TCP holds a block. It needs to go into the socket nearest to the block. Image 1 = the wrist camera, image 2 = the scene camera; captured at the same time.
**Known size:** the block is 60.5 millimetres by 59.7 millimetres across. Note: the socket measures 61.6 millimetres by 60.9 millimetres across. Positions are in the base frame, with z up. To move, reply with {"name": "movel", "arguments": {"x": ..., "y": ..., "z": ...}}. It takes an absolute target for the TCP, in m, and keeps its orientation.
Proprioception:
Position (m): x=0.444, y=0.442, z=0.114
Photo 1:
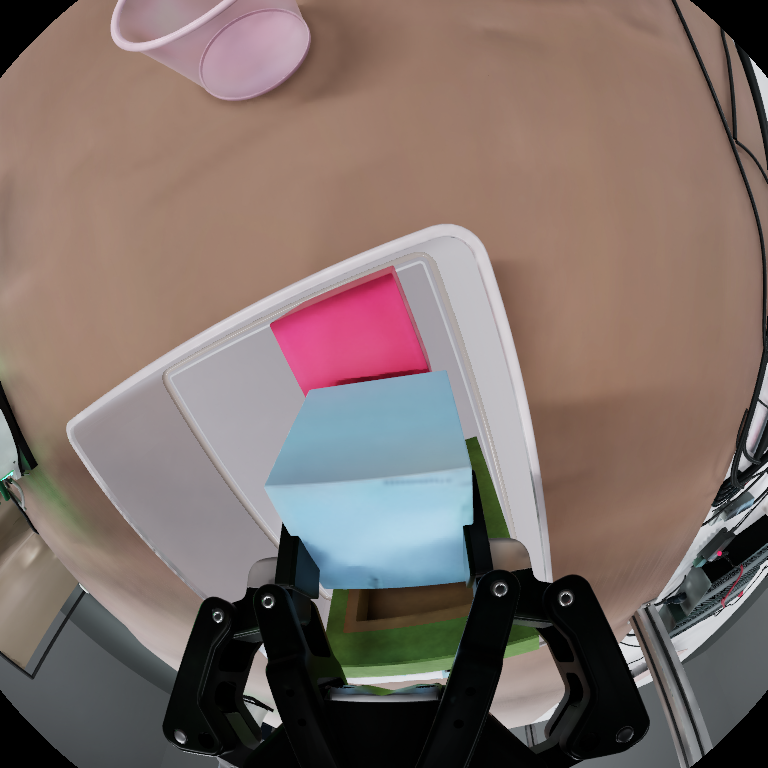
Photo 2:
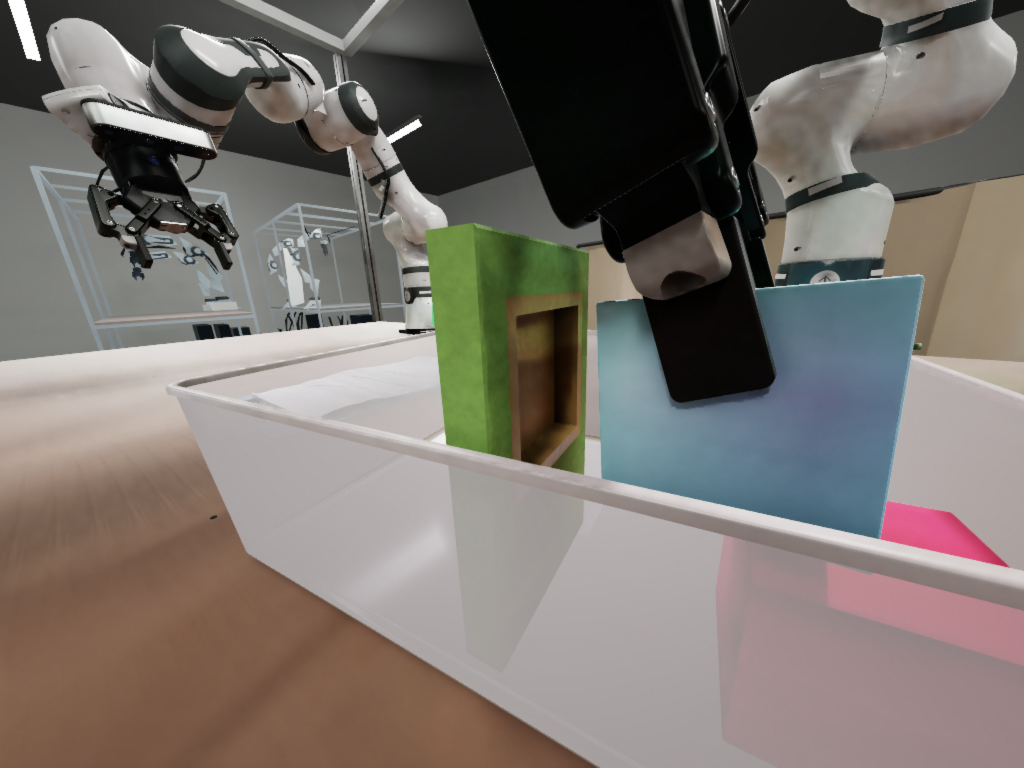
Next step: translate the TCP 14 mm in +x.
{"name": "movel", "arguments": {"x": 0.458, "y": 0.442, "z": 0.114}}
